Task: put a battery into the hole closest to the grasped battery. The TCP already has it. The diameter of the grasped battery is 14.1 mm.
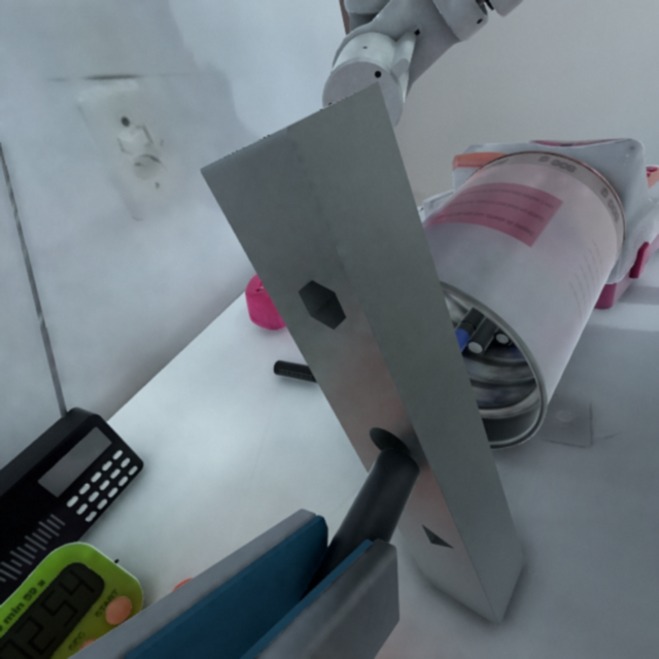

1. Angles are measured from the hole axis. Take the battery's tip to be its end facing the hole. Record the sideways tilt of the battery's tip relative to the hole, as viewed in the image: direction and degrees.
Left, 6°
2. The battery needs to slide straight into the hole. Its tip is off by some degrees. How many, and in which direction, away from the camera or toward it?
7 degrees, away from the camera.
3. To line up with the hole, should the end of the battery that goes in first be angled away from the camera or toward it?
toward
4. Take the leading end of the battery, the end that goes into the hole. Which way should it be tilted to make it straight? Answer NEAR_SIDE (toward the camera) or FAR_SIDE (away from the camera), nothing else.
NEAR_SIDE
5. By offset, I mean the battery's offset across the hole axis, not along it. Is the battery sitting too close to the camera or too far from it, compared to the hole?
Too far
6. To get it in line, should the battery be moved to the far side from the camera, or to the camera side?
To the camera side, 2.1 mm.
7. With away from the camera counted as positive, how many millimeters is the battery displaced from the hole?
2.1 mm
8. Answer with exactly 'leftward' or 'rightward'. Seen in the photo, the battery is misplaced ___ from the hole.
rightward
